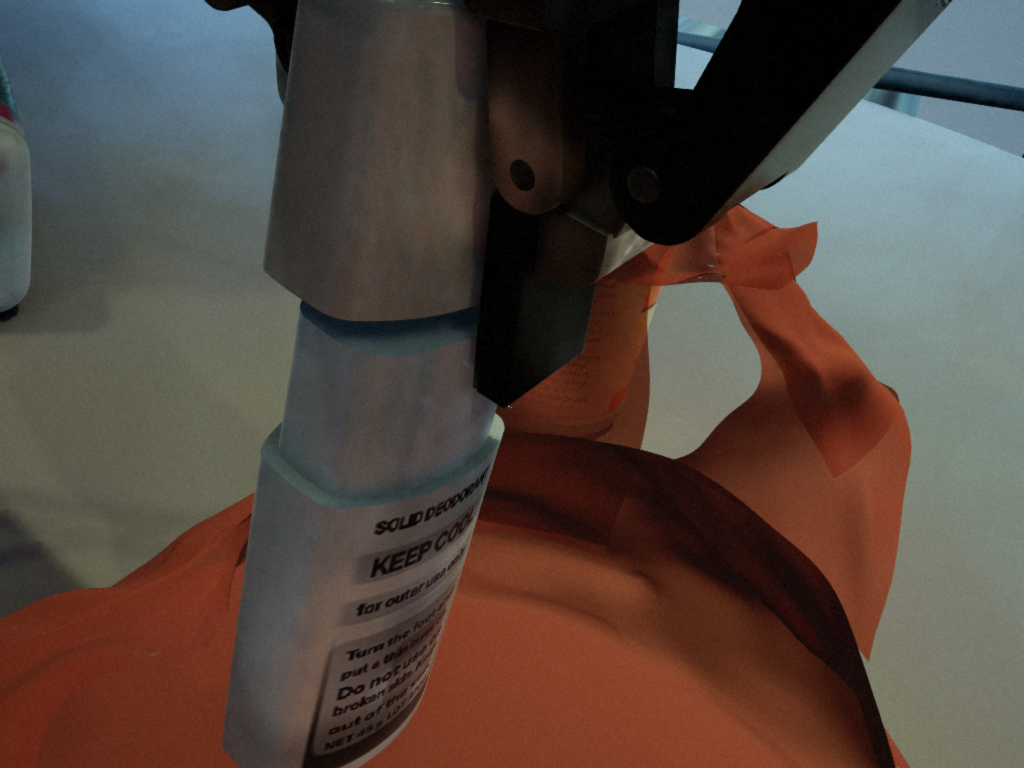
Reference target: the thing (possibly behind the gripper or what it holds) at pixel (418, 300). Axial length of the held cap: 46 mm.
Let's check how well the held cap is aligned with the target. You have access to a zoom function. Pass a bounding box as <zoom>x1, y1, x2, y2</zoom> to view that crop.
<zoom>20, 0, 550, 530</zoom>
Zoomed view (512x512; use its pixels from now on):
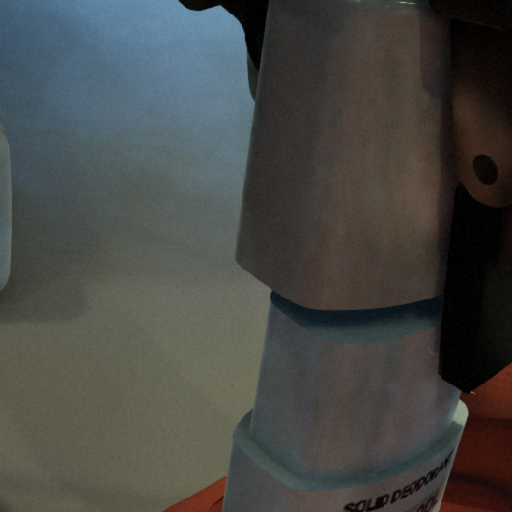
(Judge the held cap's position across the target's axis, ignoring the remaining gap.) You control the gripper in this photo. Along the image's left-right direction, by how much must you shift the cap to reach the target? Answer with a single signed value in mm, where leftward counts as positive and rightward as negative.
-3 mm
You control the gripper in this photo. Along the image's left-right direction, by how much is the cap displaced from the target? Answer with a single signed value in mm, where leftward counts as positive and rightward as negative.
+3 mm
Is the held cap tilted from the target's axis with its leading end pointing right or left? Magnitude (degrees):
0°
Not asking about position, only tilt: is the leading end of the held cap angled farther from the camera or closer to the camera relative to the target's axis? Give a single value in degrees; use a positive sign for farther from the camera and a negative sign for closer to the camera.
0
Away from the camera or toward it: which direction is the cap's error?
Away from the camera.
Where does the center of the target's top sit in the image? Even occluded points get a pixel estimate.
(384, 289)
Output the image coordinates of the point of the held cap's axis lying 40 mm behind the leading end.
(420, 5)
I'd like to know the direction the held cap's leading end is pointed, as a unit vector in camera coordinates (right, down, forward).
[-0.23, 0.82, 0.52]
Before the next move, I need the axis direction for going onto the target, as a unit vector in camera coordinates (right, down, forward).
[-0.23, 0.82, 0.52]
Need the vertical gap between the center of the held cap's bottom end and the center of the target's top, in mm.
6 mm
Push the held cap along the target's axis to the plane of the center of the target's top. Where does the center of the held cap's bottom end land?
(364, 283)
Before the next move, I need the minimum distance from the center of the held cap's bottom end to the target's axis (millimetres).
4 mm
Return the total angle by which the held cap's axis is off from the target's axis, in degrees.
0°
